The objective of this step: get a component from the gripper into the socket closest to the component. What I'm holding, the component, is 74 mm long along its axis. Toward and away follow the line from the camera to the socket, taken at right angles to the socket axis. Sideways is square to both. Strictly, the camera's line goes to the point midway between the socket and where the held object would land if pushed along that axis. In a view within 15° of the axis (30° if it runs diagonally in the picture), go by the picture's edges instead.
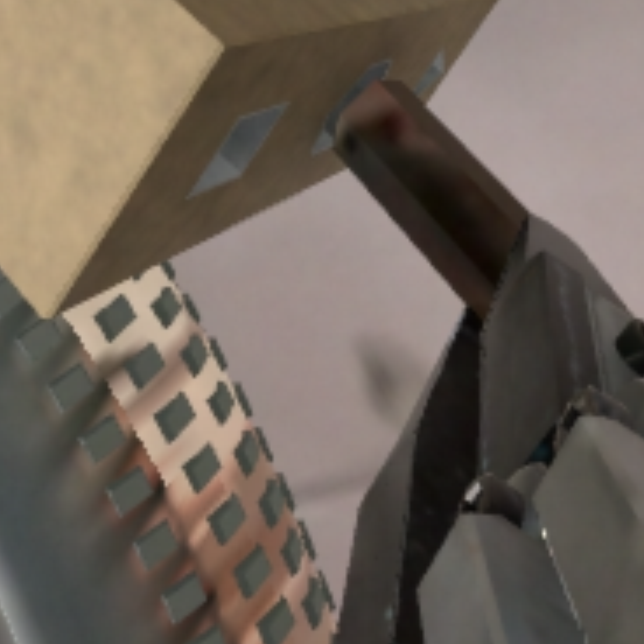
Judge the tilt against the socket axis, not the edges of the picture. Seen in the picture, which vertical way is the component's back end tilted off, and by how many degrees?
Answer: Down, 3°
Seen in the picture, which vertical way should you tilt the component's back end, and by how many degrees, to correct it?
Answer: Up, 3°
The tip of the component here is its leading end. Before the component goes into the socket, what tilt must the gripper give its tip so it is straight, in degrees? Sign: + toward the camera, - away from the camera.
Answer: +15°
